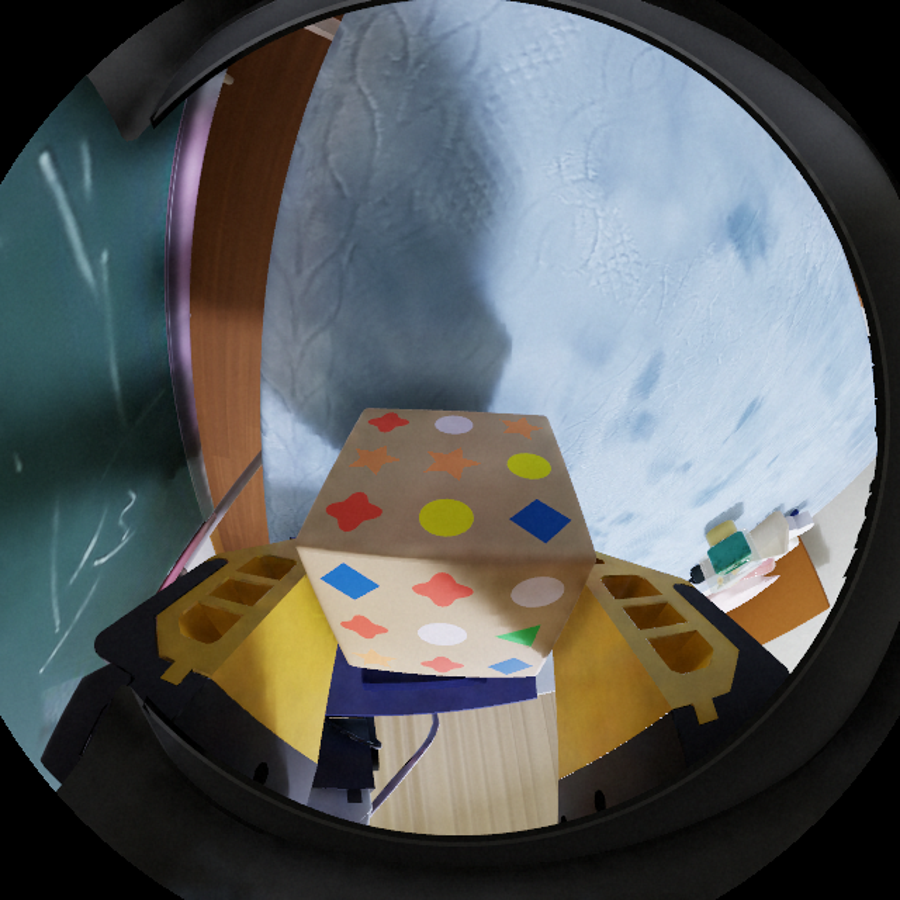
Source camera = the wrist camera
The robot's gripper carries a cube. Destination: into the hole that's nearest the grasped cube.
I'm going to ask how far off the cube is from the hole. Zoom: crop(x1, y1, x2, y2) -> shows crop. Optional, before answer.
crop(250, 410, 620, 780)
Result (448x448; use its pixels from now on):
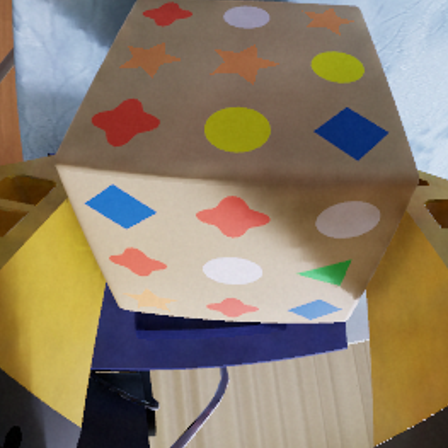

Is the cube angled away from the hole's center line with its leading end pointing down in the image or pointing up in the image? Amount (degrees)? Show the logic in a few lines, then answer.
Leading end at [238, 230]
50 mm back along its center line: [242, 88]
If it were straight, that would be at [313, 194]
The difference has a component of 113.7 px up in the image
At about 5.15 px/mm, that's 113.7 / 5.15 = 22.1 mm
Its tail end leans asin(22.1 / 50) = 26° that way, so its leading end points down in the image
=> down, 26°

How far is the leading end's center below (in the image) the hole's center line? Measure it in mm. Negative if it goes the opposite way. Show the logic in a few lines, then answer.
Leading end at [238, 230], hole at [210, 264]
Gap along the axis ≈ 56.8 mm
Pushed straight in, it lands at [201, 246]
Its miss has a component of 18.1 px up in the image
Scale that way ≈ 2.45 px/mm
Offset = 18.1 / 2.45 = 7.4 mm
=> -7.4

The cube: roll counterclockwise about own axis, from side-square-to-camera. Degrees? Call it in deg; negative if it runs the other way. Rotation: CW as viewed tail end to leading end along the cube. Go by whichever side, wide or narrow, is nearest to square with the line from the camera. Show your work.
Across its leading end, its midline runs from [139, 222] to [339, 232]
Square to the camera, that would run from [138, 224] to [338, 229]
So it's rolled about 2° clockwise
=> -2

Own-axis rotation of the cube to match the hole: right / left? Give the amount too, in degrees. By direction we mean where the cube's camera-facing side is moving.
right, 10°

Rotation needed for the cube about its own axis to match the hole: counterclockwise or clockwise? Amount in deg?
counterclockwise, 10°

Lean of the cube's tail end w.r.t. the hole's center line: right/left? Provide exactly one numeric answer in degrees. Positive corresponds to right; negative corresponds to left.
-13

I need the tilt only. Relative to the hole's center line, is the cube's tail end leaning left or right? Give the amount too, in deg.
left, 13°
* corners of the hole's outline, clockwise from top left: [134, 190], [276, 192], [287, 330], [135, 339]
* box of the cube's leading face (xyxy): [118, 152, 348, 323]
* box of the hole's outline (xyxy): [134, 190, 287, 339]
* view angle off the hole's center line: 12°
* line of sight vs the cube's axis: 33°
